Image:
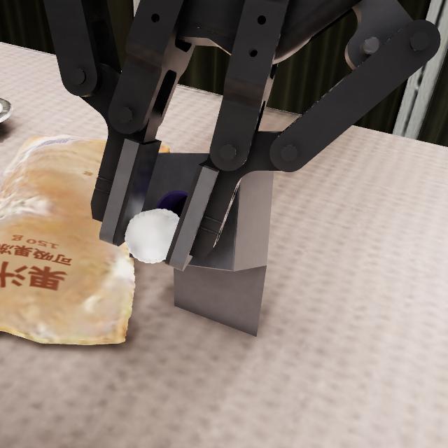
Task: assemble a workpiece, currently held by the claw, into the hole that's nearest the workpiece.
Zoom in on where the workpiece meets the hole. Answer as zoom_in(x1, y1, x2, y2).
zoom_in(90, 150, 230, 290)
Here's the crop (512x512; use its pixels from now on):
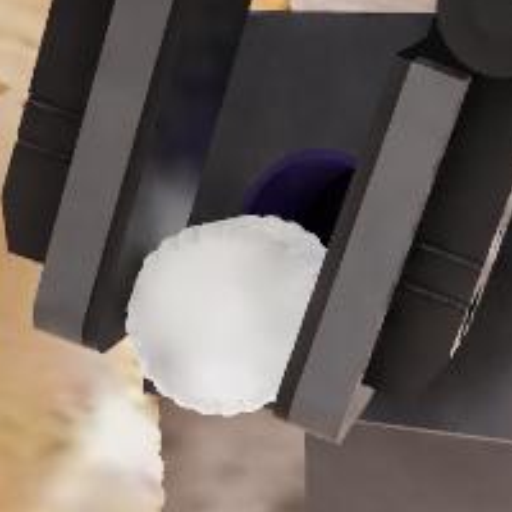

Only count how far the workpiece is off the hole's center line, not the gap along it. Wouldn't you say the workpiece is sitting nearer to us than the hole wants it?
No

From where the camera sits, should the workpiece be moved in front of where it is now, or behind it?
in front

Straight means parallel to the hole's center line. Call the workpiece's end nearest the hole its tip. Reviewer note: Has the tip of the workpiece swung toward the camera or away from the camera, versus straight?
The tip has swung 21° away from the camera.

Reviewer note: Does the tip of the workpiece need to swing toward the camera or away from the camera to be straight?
The tip needs to swing 21° toward the camera.

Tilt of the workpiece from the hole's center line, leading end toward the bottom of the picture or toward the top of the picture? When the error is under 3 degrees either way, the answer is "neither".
up

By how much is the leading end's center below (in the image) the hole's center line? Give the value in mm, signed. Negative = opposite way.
6.1
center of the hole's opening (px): [316, 246]
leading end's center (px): [260, 302]
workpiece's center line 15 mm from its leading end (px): [229, 315]
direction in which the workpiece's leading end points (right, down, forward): [0.08, -0.07, 0.99]
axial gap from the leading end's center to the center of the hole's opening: 6.3 mm
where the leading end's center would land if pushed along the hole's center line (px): [292, 301]
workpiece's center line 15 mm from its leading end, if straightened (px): [178, 303]
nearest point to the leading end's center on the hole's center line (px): [285, 245]
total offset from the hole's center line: 6.8 mm
